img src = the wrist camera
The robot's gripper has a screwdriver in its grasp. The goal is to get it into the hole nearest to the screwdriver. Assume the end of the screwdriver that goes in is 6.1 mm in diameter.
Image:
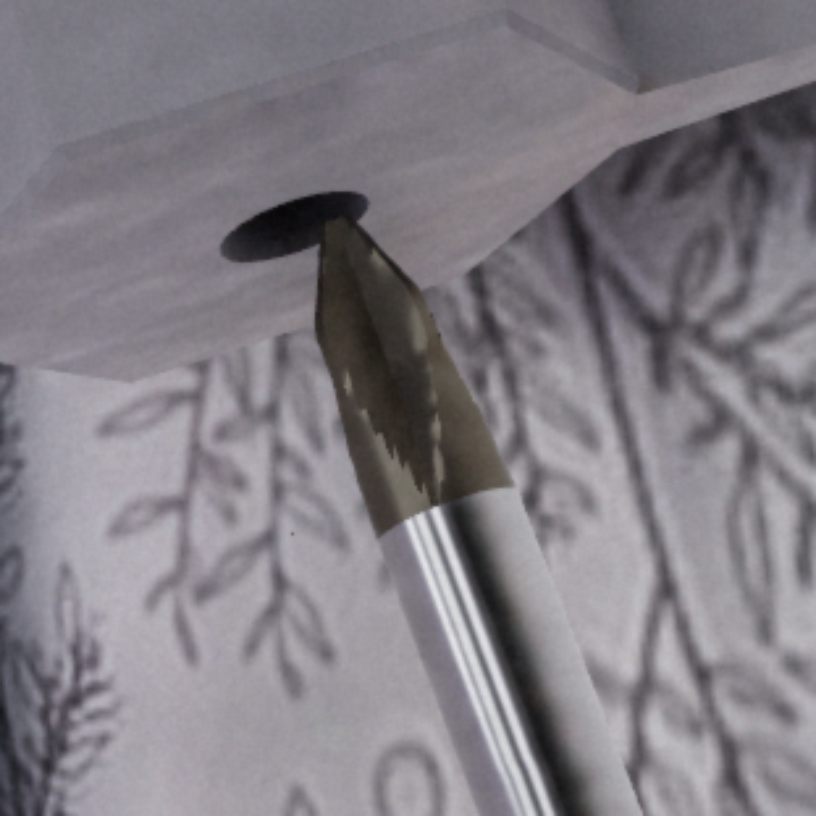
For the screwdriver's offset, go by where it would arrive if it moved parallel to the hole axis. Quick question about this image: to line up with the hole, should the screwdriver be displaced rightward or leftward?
It should be displaced leftward.

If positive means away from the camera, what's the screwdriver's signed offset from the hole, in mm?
-7.1 mm

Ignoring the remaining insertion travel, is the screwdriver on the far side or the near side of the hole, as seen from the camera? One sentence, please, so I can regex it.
It is on the near side.
